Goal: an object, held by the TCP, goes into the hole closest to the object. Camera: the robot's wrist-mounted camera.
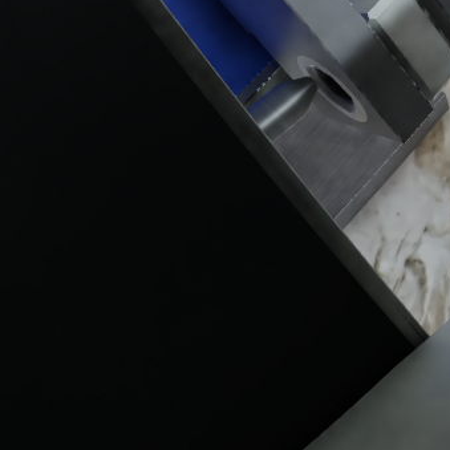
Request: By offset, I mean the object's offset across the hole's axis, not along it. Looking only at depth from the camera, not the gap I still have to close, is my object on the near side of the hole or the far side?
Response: It's on the near side.
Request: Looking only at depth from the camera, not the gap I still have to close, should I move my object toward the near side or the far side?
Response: Toward the far side.
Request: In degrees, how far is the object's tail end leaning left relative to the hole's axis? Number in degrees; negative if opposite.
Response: 7
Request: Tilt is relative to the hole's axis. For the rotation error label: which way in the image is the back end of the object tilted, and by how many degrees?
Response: Left, 7°
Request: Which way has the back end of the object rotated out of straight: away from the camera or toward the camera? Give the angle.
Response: Away from the camera, 5°
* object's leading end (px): (313, 81)
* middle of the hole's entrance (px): (331, 89)
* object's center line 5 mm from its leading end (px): (290, 100)
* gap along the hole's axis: 1.7 mm
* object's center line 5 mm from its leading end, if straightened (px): (293, 102)
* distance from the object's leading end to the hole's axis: 3.7 mm
